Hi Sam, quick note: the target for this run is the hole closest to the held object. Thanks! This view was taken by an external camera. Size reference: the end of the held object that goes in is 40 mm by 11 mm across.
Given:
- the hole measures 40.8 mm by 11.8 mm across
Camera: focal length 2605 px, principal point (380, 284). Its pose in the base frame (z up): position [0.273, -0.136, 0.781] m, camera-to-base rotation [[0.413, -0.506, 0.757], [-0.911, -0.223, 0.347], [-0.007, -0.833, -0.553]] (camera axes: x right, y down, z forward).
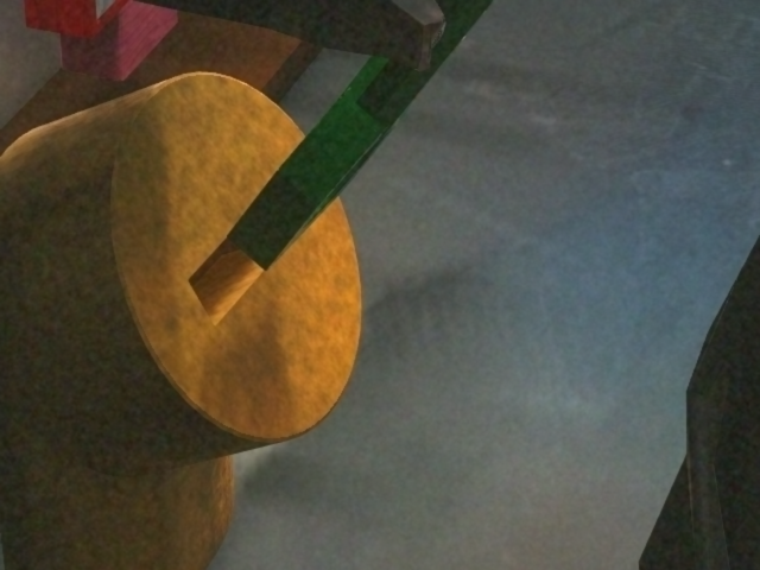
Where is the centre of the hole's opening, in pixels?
(244, 254)
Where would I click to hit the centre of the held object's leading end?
(283, 216)
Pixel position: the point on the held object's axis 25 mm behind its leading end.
(337, 148)
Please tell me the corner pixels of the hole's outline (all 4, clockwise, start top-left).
(273, 186), (298, 231), (214, 326), (187, 280)
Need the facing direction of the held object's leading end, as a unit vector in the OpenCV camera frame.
[-0.47, 0.55, 0.69]
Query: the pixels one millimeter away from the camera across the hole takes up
2.8
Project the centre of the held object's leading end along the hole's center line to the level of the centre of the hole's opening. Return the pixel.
(240, 230)
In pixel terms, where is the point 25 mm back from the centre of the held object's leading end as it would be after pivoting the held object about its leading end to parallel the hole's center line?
(374, 188)
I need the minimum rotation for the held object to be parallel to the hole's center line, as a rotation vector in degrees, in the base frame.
[27, 1, 3]
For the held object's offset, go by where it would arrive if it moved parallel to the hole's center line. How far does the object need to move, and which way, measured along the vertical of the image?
5 mm toward the bottom
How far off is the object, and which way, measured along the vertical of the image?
5 mm toward the top
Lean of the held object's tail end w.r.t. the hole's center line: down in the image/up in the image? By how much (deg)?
23.9° up
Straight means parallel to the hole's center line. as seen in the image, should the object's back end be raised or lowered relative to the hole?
it should be lowered.
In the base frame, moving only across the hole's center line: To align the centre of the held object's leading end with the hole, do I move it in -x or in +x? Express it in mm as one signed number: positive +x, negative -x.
-3
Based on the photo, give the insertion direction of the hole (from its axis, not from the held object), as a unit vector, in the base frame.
[0.00, 0.87, -0.50]
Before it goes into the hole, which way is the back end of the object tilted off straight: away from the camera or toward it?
The back end is tilted 12.5° toward the camera.
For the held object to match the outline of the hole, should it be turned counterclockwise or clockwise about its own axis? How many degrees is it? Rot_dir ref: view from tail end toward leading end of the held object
1.1° counterclockwise
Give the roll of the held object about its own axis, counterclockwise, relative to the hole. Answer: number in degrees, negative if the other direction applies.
-1.1
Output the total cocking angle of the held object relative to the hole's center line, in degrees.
26.8
